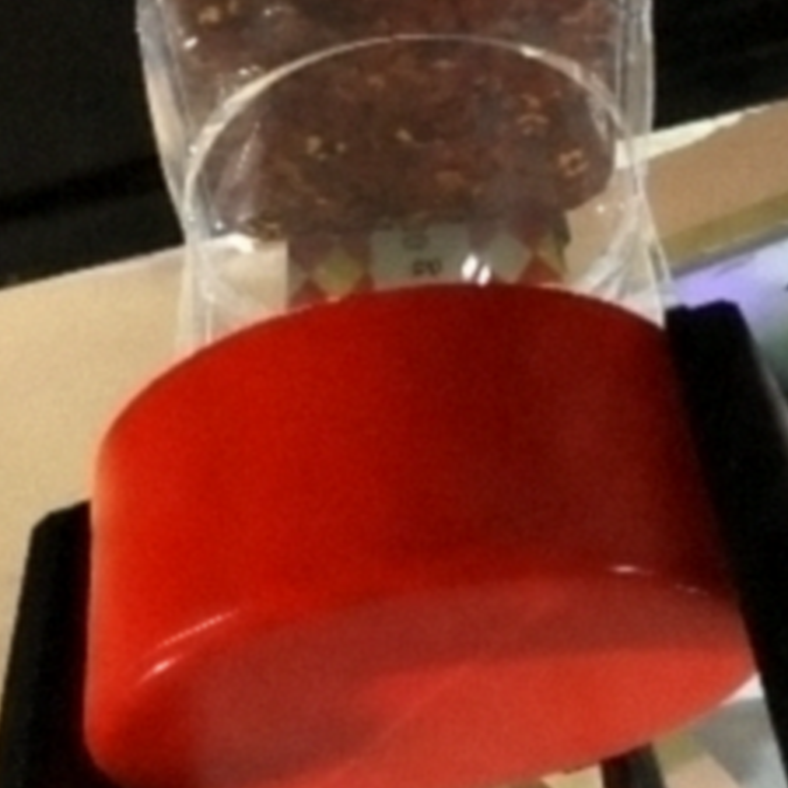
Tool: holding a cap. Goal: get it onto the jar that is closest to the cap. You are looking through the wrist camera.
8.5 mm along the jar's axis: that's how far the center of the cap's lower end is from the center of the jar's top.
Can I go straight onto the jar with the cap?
No. Tilt the cap's tail end 3° left and 9° toward the camera, pivoting on its leading end. Move the cap 3.0 mm right. Then slide it straight on.
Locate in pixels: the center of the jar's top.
[434, 379]
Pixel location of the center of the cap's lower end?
[409, 455]
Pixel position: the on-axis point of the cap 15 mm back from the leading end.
[432, 624]
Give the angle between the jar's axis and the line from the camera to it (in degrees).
52
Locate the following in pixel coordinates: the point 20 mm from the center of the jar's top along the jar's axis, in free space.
[454, 571]
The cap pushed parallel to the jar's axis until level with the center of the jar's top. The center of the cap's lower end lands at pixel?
[403, 379]
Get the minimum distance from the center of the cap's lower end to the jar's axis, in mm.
3.1
